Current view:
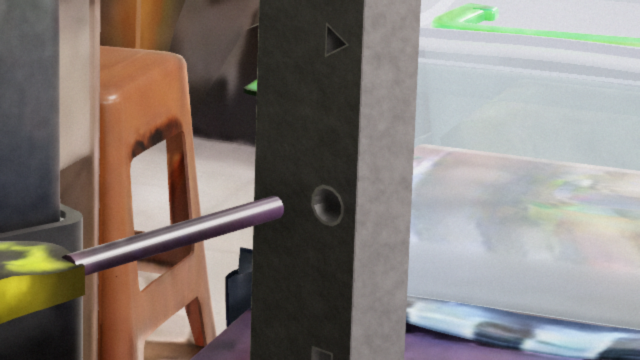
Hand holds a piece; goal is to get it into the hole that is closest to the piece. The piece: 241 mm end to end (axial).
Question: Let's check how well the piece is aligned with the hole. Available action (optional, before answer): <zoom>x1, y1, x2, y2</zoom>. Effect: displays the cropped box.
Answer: <zoom>180, 110, 340, 270</zoom>
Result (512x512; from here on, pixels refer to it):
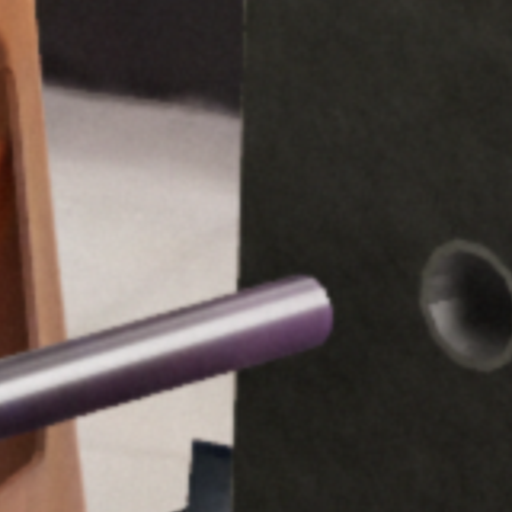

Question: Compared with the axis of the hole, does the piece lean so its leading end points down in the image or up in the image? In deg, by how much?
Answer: 1 degree up

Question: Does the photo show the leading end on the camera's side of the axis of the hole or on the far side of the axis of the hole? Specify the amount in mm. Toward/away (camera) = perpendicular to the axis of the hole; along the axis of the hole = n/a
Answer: 5.9 mm to the far side

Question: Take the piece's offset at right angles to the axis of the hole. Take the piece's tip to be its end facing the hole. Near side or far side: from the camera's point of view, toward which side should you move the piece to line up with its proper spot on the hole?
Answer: Near side
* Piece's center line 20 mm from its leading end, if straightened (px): (173, 350)
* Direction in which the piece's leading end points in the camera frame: [0.65, -0.20, 0.73]
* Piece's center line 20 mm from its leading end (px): (175, 352)
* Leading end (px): (305, 310)
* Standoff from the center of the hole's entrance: 18.2 mm

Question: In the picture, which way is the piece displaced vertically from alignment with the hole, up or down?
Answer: Up

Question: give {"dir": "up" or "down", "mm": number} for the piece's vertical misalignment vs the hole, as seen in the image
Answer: {"dir": "up", "mm": 4.5}
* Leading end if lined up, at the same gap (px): (356, 340)
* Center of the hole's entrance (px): (471, 305)
